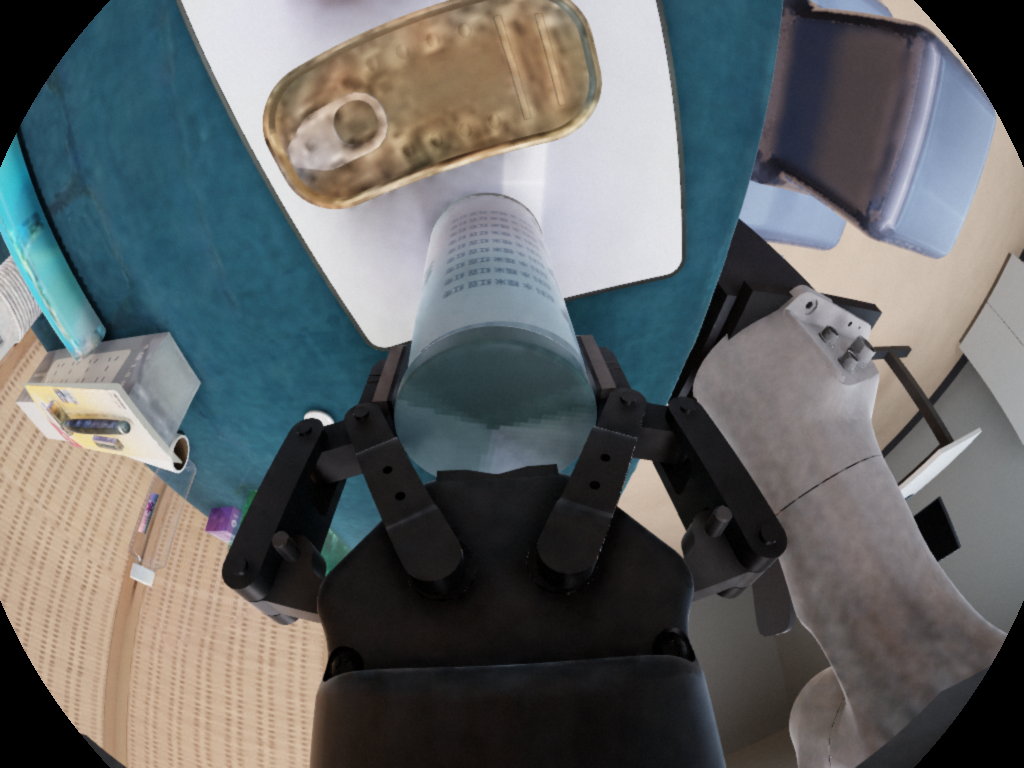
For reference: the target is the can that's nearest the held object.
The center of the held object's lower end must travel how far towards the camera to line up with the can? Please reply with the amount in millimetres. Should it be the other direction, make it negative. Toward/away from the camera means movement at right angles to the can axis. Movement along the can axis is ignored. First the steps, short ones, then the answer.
Leading end at [495, 410], can at [497, 393]
Gap along the axis ≈ 8.0 mm
Pushed straight on, it lands at [494, 392]
Its miss has a component of 1.0 px towards the camera
Scale that way ≈ 1.85 px/mm
Offset = 1.0 / 1.85 = 0.5 mm
Final answer: -0.5

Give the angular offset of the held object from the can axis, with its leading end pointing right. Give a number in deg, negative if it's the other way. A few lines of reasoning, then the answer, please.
Leading end at [495, 410]
10 mm back along its center line: [495, 430]
If it were straight, that would be at [496, 434]
The difference has a component of 0.5 px left
At about 3.09 px/mm, that's 0.5 / 3.09 = 0.2 mm
Its back end leans asin(0.2 / 10) = 1° that way, so its leading end points right
Final answer: 1

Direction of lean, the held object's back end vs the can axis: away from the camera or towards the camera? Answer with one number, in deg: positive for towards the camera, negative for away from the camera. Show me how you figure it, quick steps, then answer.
If it were straight, the held object would be seen about 51° from end-on
It's seen about 42° from end-on
Its back end leans 51 - 42 = 9° towards the camera, so its leading end points away from the camera
Final answer: 9

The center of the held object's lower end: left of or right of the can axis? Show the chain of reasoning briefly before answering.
Leading end at [495, 410], can at [497, 393]
Gap along the axis ≈ 8.0 mm
Pushed straight on, it lands at [494, 392]
Its miss has a component of 3.1 px left
Scale that way ≈ 2.82 px/mm
Offset = 3.1 / 2.82 = 1.1 mm
Final answer: left
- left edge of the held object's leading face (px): [400, 414]
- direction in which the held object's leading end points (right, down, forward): [-0.06, -0.61, 0.79]
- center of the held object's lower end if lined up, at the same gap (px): [498, 411]
